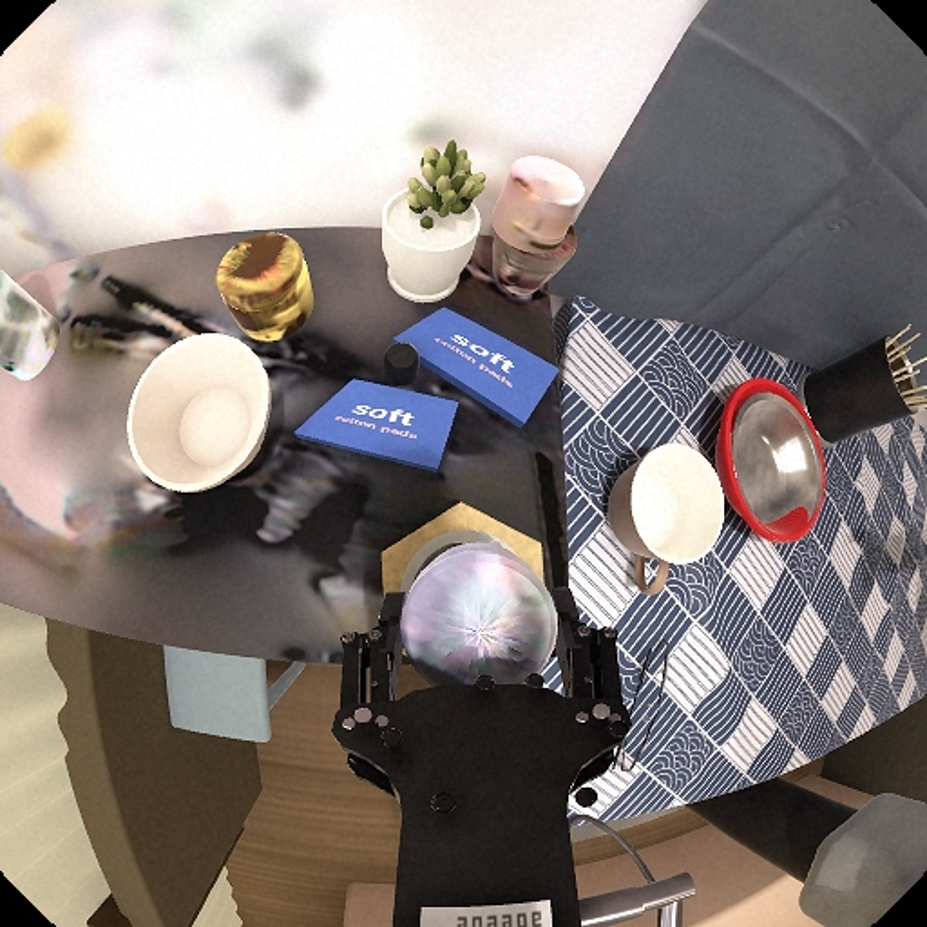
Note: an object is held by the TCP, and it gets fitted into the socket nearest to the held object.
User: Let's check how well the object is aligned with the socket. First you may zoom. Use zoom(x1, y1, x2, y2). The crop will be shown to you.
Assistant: zoom(350, 500, 560, 710)
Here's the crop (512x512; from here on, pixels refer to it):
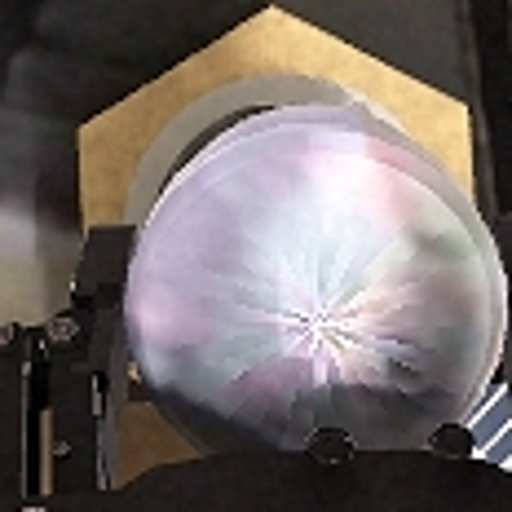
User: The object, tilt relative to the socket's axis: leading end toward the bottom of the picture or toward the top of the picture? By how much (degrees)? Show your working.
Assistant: Leading end at (313, 251)
30 mm back along its center line: (314, 290)
If it were straight, that would be at (346, 270)
The difference has a component of 19.6 px toward the bottom of the picture
At about 5.69 px/mm, that's 19.6 / 5.69 = 3.4 mm
Its tail end leans asin(3.4 / 30) = 7° that way, so its leading end points toward the top of the picture
Final answer: 7° up
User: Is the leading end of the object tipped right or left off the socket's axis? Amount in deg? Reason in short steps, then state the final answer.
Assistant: Leading end at (313, 251)
30 mm back along its center line: (314, 290)
If it were straight, that would be at (346, 270)
The difference has a component of 30.6 px left
At about 5.75 px/mm, that's 30.6 / 5.75 = 5.3 mm
Its tail end leans asin(5.3 / 30) = 10° that way, so its leading end points right
Final answer: 10° right
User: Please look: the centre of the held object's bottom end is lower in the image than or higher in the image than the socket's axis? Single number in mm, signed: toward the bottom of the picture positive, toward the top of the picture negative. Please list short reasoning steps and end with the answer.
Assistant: Leading end at (313, 251), socket at (286, 233)
Gap along the axis ≈ 36.6 mm
Pushed straight in, it lands at (283, 234)
Its miss has a component of 1.4 px toward the bottom of the picture
Scale that way ≈ 4.2 px/mm
Offset = 1.4 / 4.2 = 0.3 mm
Final answer: 0.3
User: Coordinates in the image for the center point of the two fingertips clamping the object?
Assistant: (314, 255)
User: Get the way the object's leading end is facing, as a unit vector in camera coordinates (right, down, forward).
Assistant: [0.02, 0.10, 0.99]
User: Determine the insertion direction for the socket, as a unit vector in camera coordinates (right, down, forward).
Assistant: [-0.16, 0.21, 0.96]
